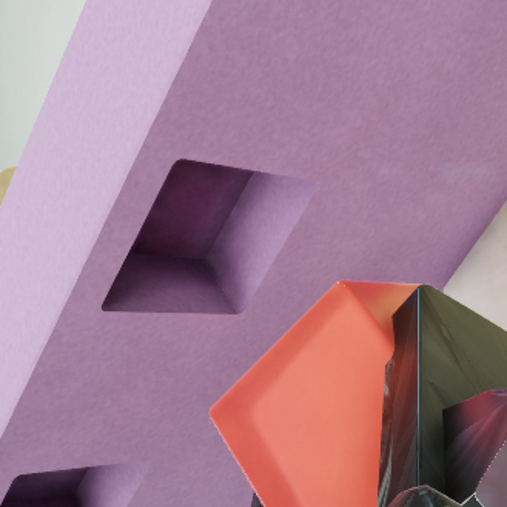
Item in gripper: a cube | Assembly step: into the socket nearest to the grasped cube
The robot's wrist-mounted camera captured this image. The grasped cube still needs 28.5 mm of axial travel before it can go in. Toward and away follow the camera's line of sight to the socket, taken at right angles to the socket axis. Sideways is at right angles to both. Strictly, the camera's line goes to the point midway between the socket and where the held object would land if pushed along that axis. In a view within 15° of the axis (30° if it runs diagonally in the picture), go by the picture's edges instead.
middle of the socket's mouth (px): [212, 244]
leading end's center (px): [322, 343]
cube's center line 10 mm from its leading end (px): [359, 396]
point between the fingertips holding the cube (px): [395, 405]
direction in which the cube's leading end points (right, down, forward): [-0.54, -0.72, 0.45]
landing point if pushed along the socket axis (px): [238, 227]
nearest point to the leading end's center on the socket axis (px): [293, 363]

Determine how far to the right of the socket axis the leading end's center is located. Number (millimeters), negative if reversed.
5.3

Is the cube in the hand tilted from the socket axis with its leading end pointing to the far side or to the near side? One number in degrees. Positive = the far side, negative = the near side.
-13

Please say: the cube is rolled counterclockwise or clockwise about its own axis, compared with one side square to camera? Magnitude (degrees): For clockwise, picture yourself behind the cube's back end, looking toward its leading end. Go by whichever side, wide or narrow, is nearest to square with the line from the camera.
26° counterclockwise

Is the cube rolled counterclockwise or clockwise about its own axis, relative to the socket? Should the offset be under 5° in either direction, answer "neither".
clockwise

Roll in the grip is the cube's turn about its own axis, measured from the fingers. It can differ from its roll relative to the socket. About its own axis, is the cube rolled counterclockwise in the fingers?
no
